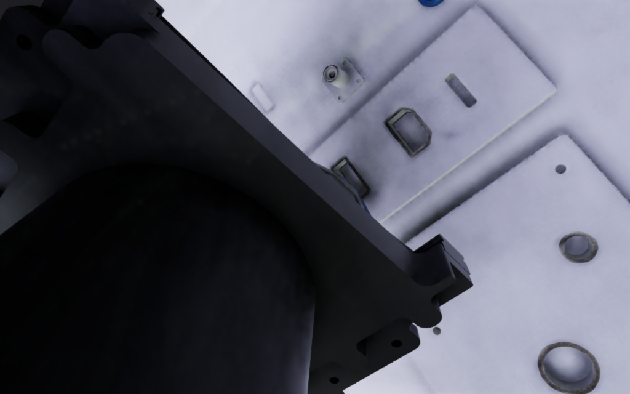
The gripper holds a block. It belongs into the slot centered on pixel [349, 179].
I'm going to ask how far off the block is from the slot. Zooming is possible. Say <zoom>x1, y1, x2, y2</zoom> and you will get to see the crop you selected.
<zoom>270, 110, 430, 270</zoom>
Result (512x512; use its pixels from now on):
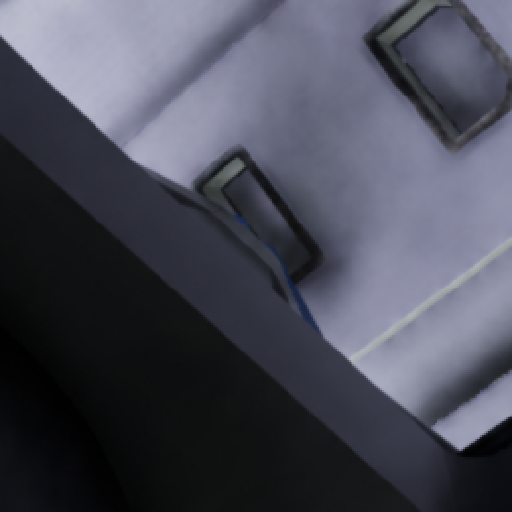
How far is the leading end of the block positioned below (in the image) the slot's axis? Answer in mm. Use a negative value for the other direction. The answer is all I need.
13
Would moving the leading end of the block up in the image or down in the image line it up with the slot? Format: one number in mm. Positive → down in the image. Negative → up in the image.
-13
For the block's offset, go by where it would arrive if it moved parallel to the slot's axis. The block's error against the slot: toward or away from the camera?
Toward
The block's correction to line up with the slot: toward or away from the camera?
Away
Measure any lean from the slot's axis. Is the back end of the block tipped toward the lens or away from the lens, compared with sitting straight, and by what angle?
Away from the lens, 10°
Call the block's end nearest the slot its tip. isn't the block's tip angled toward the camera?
yes
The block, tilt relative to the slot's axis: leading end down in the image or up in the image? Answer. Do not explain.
Down
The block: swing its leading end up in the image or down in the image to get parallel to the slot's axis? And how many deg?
17° up
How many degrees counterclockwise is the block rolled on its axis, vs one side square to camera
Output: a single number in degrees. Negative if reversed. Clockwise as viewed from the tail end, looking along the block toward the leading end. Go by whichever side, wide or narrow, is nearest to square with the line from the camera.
-35
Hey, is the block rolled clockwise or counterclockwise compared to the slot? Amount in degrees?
1° clockwise
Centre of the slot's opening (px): [254, 222]
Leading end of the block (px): [283, 306]
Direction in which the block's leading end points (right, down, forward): [0.60, 0.22, 0.77]
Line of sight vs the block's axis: 34°
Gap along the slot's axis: 5 mm
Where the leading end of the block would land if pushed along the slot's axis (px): [294, 304]
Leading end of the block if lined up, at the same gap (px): [242, 222]
